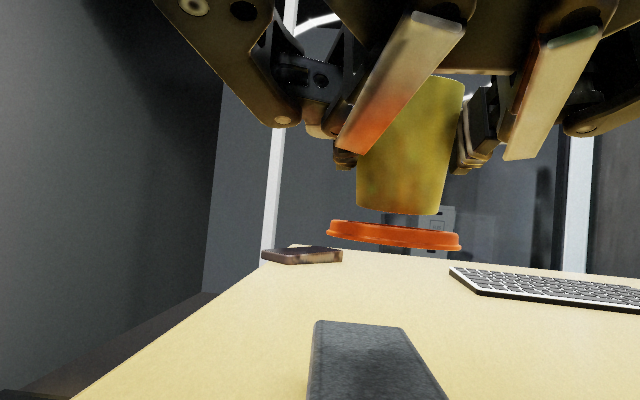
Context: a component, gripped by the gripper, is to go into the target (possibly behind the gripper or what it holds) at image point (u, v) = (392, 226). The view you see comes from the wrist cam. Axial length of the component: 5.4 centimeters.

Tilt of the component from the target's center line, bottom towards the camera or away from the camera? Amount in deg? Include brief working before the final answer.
Bottom at [395, 208]
30 mm back along its center line: [403, 141]
If it were straight, that would be at [401, 142]
The difference has a component of 1.9 px towards the camera
At about 0.46 px/mm, that's 1.9 / 0.46 = 4.1 mm
Its top leans asin(4.1 / 30) = 8° that way, so its bottom points away from the camera
Answer: away, 8°

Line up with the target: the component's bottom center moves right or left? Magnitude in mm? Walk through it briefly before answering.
Bottom at [395, 208], target at [392, 226]
Gap along the axis ≈ 7.7 mm
Pushed straight in, it lands at [394, 225]
Its miss has a component of 1.4 px right
Scale that way ≈ 2.41 px/mm
Offset = 1.4 / 2.41 = 0.6 mm
Answer: left, 0.6 mm

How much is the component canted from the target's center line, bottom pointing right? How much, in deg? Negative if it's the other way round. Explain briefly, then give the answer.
Bottom at [395, 208]
30 mm back along its center line: [403, 141]
If it were straight, that would be at [401, 142]
The difference has a component of 1.6 px right
At about 2.28 px/mm, that's 1.6 / 2.28 = 0.7 mm
Its top leans asin(0.7 / 30) = 1° that way, so its bottom points left
Answer: -1

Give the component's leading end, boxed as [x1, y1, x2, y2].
[355, 202, 437, 215]

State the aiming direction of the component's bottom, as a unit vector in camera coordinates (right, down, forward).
[-0.09, 0.99, 0.10]
